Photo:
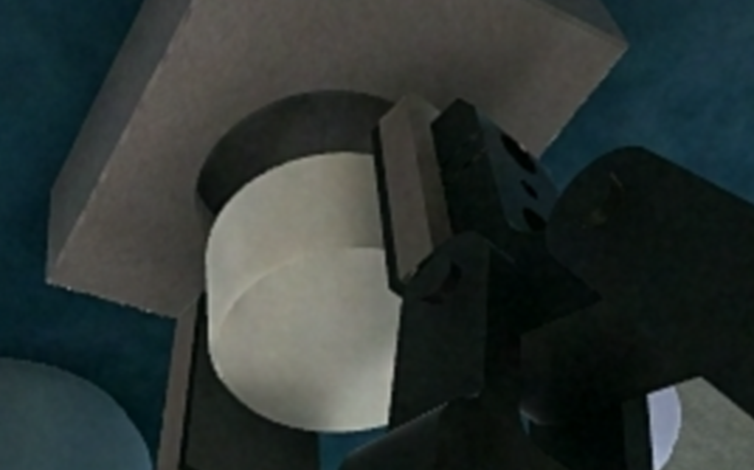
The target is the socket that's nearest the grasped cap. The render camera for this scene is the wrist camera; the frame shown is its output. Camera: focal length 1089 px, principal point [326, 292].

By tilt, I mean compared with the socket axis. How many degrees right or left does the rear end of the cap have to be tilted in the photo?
3° right.
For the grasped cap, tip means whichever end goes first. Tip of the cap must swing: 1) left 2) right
1
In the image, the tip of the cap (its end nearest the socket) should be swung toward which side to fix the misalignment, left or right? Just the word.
left
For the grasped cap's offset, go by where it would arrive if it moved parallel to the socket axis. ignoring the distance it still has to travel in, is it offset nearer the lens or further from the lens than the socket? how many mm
nearer the lens, 2.2 mm
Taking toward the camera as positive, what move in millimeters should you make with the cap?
-2.2 mm
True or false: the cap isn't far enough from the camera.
True
